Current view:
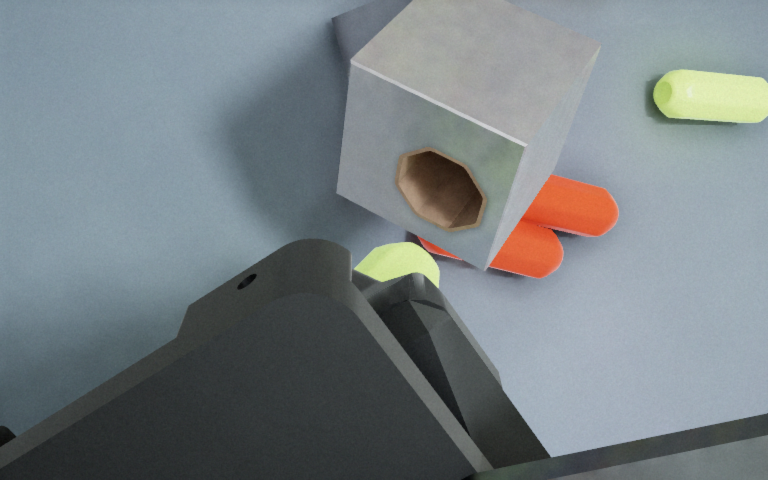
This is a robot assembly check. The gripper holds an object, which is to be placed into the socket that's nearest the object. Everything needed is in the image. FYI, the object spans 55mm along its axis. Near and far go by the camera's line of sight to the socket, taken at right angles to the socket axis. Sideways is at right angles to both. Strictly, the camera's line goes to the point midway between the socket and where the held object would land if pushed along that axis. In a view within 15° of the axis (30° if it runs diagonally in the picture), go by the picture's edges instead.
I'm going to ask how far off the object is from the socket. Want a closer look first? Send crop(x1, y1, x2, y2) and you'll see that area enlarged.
crop(340, 100, 560, 320)
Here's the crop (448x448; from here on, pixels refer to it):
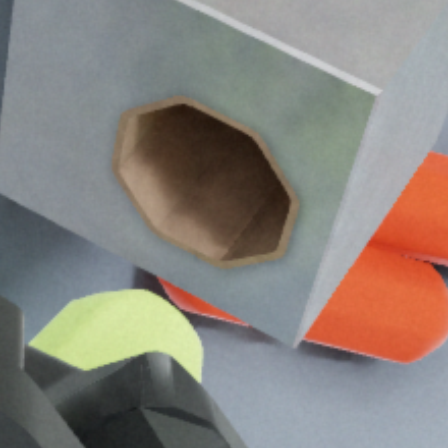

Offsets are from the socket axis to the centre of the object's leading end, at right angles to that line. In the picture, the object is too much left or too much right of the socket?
Too much right

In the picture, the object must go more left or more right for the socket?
More left

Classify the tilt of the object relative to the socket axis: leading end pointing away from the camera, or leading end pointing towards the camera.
towards

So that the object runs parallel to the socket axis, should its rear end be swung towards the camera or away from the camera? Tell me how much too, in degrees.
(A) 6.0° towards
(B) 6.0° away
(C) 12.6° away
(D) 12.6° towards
D

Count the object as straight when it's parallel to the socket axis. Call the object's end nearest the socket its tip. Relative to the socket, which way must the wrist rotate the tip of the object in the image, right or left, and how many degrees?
Left, 5.8 degrees

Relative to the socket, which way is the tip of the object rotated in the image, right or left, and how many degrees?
Right, 5.8 degrees

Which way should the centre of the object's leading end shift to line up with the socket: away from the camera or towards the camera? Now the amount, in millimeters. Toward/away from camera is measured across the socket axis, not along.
7.8 mm towards

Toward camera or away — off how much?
7.8 mm away from the camera.
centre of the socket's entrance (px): (202,185)
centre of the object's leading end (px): (165,325)
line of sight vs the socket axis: 48.6°
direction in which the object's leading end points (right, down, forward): [0.65, -0.65, 0.40]
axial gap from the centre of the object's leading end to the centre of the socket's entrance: 13.1 mm
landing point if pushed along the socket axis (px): (219,253)
